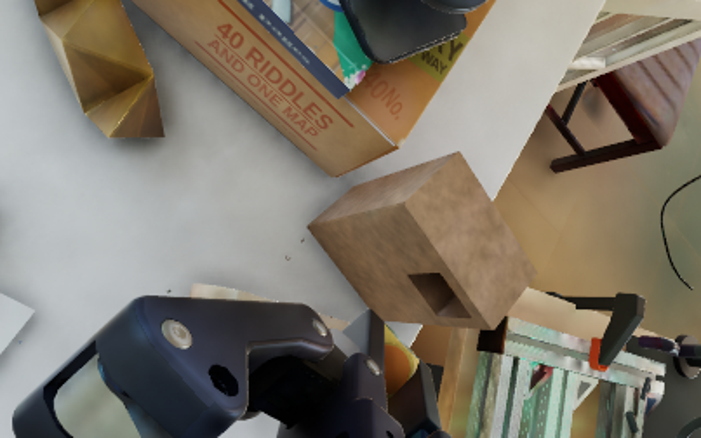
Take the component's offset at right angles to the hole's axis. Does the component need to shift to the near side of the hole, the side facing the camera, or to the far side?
near
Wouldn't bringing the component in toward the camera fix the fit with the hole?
Yes
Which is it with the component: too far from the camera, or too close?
Too far from the camera, 5.3 mm.
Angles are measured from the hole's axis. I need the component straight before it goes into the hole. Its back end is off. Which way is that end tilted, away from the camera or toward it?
Away from the camera.
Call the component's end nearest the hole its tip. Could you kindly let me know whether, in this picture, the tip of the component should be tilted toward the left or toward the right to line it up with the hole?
The tip should be tilted toward the left.
